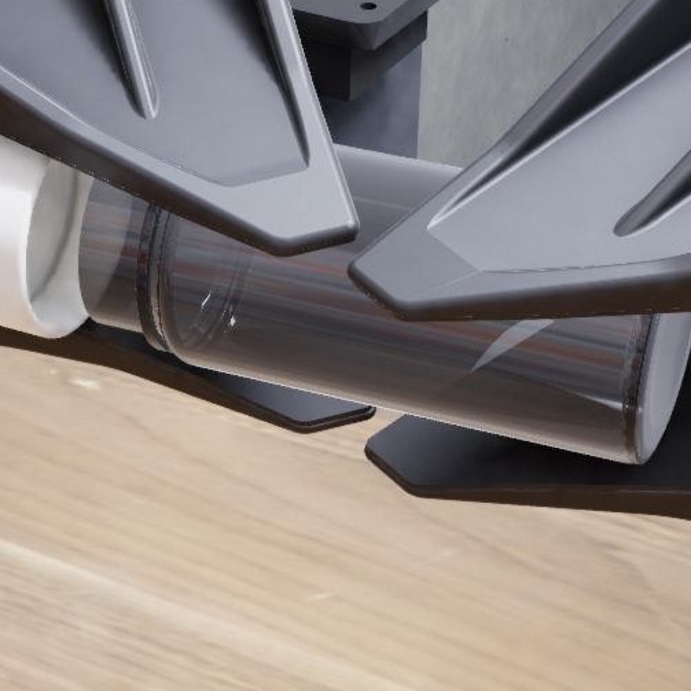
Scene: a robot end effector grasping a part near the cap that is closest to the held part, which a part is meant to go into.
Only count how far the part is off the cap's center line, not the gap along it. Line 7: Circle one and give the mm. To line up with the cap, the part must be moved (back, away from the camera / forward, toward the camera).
Forward, toward the camera, 1.3 mm
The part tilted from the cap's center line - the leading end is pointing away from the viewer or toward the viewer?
Toward
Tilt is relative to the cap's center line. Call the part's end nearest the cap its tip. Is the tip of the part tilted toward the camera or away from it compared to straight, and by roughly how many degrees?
Toward the camera, 2°
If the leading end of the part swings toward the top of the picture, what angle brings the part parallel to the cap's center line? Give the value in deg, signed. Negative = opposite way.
+2
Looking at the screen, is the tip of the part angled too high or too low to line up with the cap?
Too low
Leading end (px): [121, 226]
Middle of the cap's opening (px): [79, 225]
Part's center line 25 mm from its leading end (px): [275, 258]
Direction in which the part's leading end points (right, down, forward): [-0.93, -0.22, 0.31]
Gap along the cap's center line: 6.2 mm
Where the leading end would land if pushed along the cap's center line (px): [85, 216]
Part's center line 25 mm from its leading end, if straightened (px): [271, 263]
